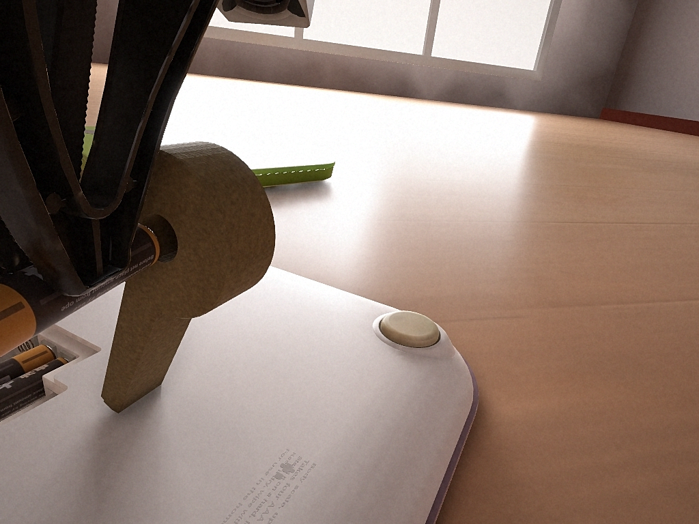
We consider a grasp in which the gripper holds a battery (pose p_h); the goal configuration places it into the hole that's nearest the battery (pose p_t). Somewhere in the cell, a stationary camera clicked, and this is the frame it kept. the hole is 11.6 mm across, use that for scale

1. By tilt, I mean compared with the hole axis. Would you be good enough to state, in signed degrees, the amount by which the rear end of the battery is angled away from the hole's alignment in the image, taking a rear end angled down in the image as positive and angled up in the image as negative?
+6°
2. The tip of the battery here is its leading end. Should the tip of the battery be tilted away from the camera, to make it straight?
No
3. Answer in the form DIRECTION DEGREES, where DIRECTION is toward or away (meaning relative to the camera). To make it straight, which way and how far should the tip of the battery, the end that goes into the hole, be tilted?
toward 13
